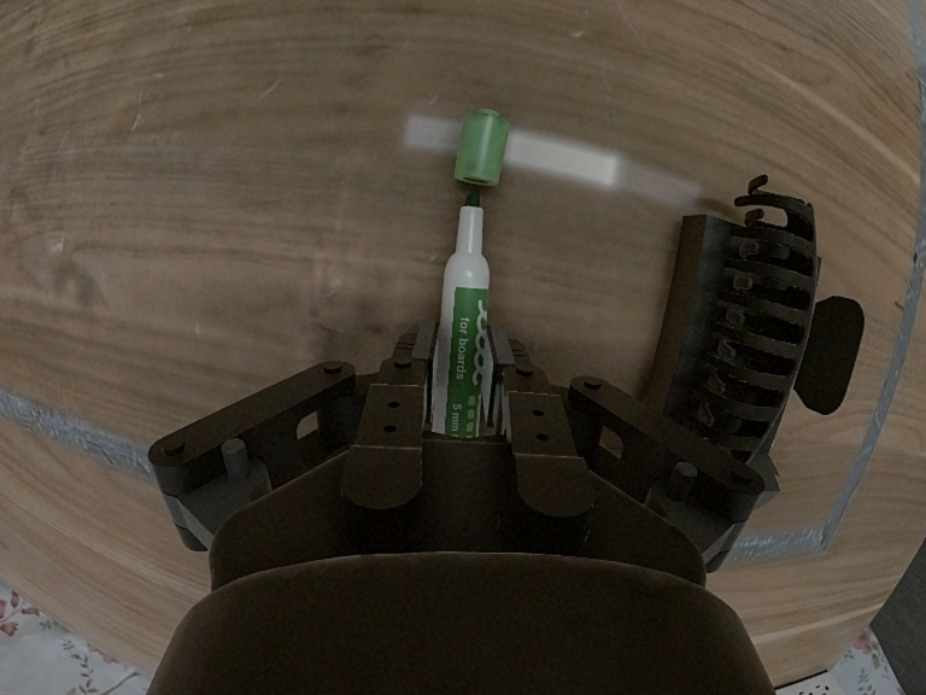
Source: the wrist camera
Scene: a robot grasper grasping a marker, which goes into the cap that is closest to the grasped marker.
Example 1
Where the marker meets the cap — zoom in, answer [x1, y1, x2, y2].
[410, 160, 540, 290]
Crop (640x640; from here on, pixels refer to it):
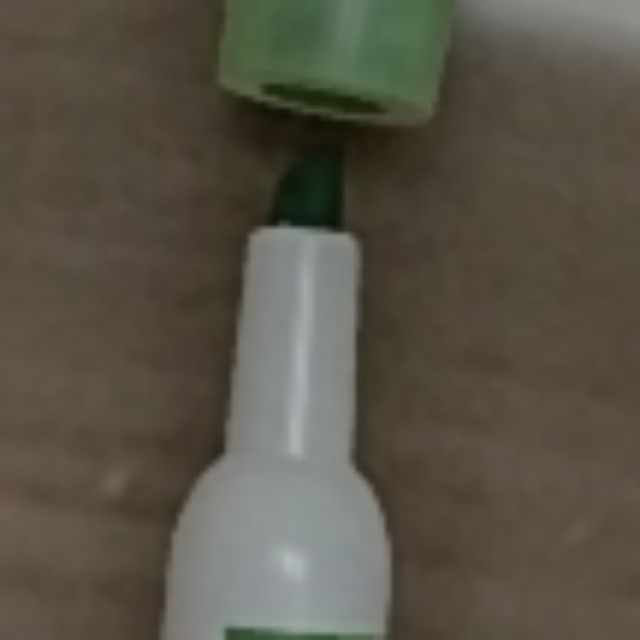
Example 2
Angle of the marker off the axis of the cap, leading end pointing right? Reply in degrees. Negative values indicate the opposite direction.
-6
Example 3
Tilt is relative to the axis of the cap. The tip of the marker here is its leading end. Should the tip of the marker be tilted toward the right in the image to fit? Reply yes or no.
yes
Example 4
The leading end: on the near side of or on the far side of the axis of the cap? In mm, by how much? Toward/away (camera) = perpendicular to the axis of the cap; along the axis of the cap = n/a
Can't tell exactly from this view: somewhere between 6.0 mm to the near side and 6.0 mm to the far side. A closer look or another angle would help.
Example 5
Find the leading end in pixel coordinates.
(322, 146)
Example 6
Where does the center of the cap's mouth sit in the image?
(323, 99)
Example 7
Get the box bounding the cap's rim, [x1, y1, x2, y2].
[258, 84, 388, 115]
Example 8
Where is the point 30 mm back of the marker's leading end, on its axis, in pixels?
(292, 557)
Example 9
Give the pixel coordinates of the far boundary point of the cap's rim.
(322, 109)
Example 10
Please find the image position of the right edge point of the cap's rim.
(389, 112)
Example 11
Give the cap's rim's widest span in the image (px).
132 px
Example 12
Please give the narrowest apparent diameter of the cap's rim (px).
20 px
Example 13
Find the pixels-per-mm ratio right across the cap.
14.0
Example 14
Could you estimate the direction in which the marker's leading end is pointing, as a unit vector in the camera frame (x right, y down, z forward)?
[0.07, -0.98, -0.17]
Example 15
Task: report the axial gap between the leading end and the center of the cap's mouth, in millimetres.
3.2 mm
